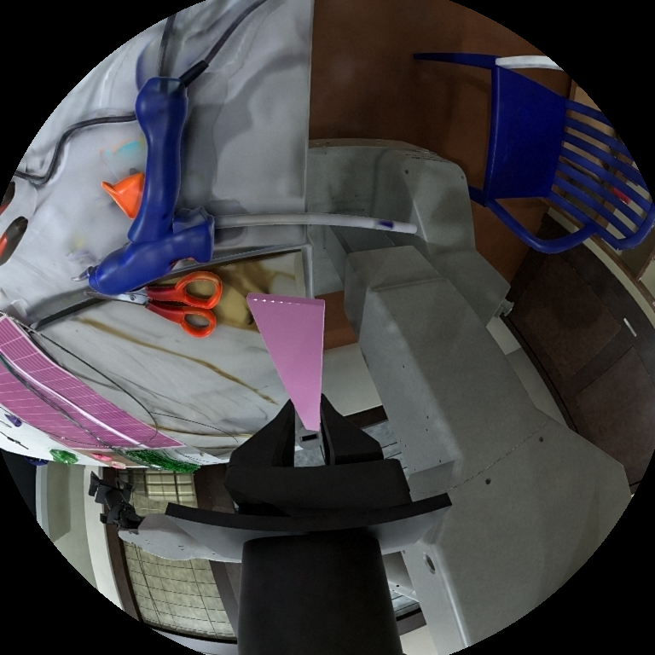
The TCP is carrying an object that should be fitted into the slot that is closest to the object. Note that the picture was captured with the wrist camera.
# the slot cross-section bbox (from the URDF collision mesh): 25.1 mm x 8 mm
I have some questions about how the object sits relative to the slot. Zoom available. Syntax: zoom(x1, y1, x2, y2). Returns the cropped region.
zoom(260, 360, 360, 460)
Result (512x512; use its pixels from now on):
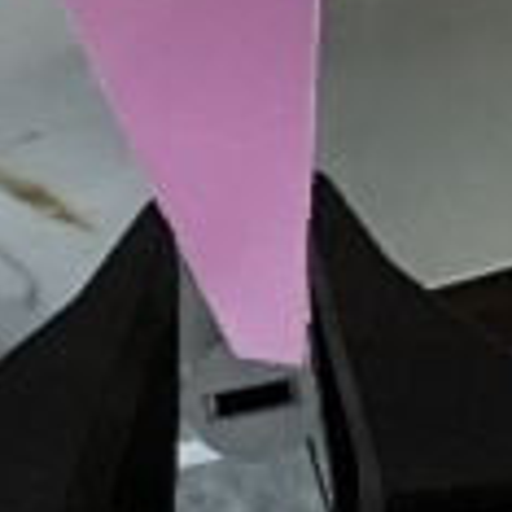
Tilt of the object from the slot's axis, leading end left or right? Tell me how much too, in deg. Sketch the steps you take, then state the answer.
Leading end at [269, 357]
50 mm back along its center line: [264, 339]
If it were straight, that would be at [271, 355]
The difference has a component of 6.4 px left
At about 4.18 px/mm, that's 6.4 / 4.18 = 1.5 mm
Its rear end leans asin(1.5 / 50) = 2° that way, so its leading end points right
Answer: 2° right
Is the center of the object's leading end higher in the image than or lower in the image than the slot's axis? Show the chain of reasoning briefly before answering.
Leading end at [269, 357], slot at [252, 400]
Gap along the axis ≈ 32.0 mm
Pushed straight in, it lands at [268, 359]
Its miss has a component of 41.4 px toward the top of the picture
Scale that way ≈ 3.2 px/mm
Offset = 41.4 / 3.2 = 12.9 mm
Answer: higher
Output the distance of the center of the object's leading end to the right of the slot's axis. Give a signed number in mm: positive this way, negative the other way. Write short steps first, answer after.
Leading end at [269, 357], slot at [252, 400]
Gap along the axis ≈ 32.0 mm
Pushed straight in, it lands at [268, 359]
Its miss has a component of 15.6 px right
Scale that way ≈ 3.31 px/mm
Offset = 15.6 / 3.31 = 4.7 mm
Answer: 4.7
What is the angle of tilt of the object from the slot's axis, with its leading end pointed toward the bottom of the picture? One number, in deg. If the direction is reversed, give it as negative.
5
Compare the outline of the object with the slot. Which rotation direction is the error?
Clockwise
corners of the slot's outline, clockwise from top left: [209, 395], [290, 379], [296, 404], [214, 421]
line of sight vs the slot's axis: 1°
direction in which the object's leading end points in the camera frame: [-0.04, 0.49, 0.87]
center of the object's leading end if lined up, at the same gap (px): [251, 402]
